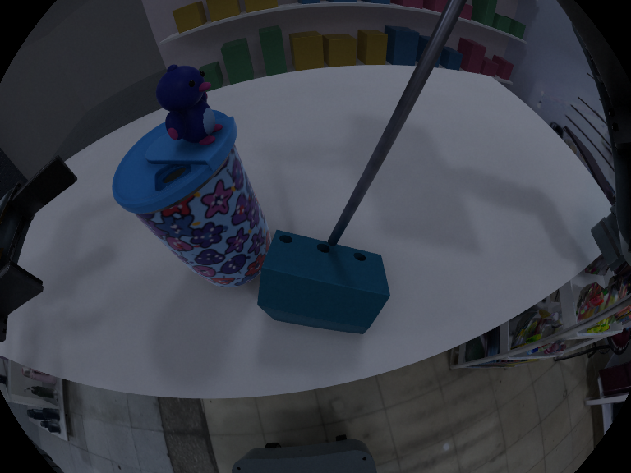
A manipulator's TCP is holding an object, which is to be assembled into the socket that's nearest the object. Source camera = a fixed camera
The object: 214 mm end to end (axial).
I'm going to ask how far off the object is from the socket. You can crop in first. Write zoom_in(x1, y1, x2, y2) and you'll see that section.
zoom_in(280, 180, 380, 280)
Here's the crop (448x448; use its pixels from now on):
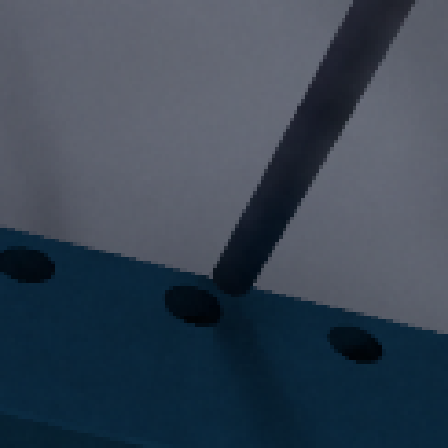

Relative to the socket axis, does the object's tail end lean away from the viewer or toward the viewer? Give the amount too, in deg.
19° toward

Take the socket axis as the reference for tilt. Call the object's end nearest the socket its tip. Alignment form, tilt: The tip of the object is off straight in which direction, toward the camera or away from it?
The tip is off straight by 19° away from the camera.

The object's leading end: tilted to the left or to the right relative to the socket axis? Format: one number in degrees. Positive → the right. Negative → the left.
-7

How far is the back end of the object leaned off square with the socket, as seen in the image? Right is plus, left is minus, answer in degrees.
7°

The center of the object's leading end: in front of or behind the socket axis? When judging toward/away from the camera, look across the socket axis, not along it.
Behind
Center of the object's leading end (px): (231, 279)
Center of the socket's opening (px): (193, 305)
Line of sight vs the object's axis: 39°
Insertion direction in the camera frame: [-0.23, 0.81, 0.54]
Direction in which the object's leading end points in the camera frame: [-0.27, 0.56, 0.78]
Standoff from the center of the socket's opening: 0.0051 m
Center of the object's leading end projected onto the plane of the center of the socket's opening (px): (222, 307)
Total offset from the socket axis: 0.0044 m
